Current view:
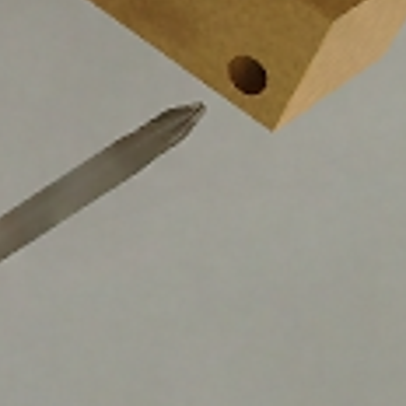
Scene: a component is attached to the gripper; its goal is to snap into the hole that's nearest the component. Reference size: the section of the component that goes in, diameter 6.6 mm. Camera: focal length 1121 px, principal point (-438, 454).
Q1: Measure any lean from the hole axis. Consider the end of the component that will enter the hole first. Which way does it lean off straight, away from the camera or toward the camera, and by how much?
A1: Toward the camera, 16°

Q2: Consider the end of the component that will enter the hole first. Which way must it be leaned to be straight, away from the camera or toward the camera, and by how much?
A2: Away from the camera, 16°

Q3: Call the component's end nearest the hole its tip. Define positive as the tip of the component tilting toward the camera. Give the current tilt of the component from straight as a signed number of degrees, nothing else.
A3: 16
